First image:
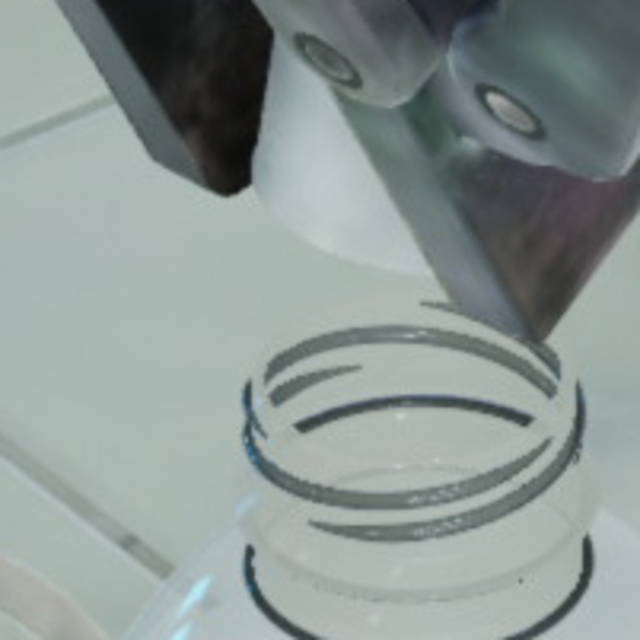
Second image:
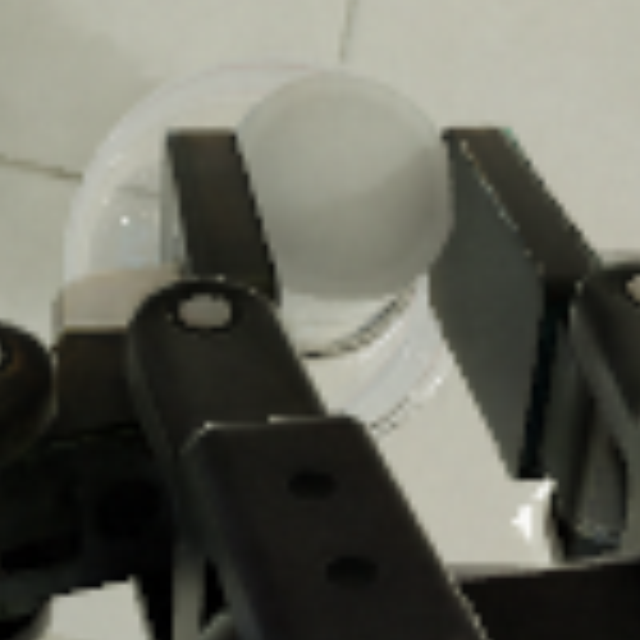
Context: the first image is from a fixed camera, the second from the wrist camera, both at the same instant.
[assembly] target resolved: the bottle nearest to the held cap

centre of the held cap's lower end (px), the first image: (425, 195)
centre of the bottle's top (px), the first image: (412, 372)
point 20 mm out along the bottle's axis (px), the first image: (405, 142)
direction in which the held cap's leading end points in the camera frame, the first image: [-0.12, 0.88, 0.47]
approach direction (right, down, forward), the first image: [0.04, 0.84, 0.54]
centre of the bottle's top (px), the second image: (320, 251)
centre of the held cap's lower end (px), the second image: (318, 211)
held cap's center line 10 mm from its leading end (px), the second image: (337, 191)
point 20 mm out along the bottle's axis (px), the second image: (345, 246)
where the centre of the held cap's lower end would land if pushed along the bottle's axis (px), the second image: (304, 216)
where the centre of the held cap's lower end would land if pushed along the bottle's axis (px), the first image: (429, 340)
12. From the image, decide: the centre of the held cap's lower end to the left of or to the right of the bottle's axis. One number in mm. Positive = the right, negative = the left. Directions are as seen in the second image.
-1.8
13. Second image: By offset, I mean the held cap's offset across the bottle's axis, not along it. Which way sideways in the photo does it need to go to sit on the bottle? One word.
right
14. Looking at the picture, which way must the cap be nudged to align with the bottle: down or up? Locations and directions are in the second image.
Down
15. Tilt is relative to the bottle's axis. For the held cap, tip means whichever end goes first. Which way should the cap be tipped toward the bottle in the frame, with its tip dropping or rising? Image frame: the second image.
rising
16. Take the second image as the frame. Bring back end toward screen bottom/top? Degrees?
Toward screen bottom, 9°
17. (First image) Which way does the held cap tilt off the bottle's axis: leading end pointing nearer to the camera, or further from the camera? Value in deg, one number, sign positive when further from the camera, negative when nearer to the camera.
-5
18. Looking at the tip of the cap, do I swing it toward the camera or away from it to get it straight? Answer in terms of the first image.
Away
